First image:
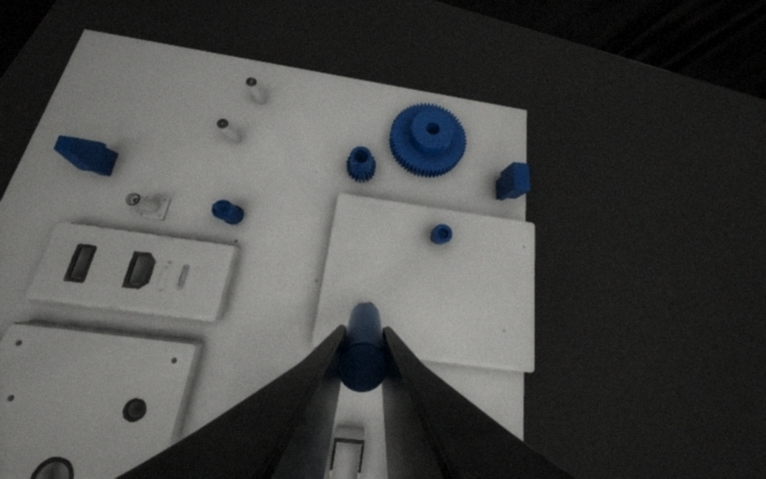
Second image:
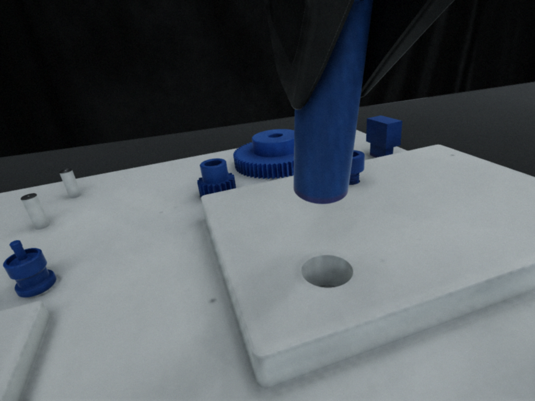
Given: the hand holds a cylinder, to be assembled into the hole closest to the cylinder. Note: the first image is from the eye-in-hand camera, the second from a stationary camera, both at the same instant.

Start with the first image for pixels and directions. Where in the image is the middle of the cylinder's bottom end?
(365, 317)

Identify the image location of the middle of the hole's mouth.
(365, 314)

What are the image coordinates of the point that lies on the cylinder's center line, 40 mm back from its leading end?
(363, 353)

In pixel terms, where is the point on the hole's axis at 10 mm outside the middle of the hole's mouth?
(365, 316)

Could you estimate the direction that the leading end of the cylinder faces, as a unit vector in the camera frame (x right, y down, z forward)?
[-0.06, 0.01, 1.00]

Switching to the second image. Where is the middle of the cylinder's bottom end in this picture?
(320, 189)

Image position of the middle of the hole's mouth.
(326, 269)

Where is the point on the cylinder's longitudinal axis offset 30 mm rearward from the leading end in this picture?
(327, 88)

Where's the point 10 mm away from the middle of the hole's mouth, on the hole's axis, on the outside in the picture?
(326, 245)

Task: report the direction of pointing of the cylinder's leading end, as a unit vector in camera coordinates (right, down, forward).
[0.03, 0.81, 0.59]

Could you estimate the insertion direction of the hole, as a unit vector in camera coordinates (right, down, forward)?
[0.10, 0.89, 0.44]

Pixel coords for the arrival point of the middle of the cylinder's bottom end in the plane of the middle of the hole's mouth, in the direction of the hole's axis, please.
(322, 266)

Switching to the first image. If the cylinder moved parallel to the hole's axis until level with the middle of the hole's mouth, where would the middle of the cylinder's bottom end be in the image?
(364, 310)

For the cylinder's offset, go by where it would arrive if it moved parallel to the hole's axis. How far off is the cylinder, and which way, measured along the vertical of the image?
2.1 mm toward the top

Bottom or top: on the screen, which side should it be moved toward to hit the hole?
bottom

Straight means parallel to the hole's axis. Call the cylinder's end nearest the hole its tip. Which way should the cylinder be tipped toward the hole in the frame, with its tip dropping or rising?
dropping

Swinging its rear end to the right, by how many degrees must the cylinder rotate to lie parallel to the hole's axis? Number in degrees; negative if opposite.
0.9

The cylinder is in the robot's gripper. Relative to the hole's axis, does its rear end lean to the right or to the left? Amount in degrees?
left, 0.9°
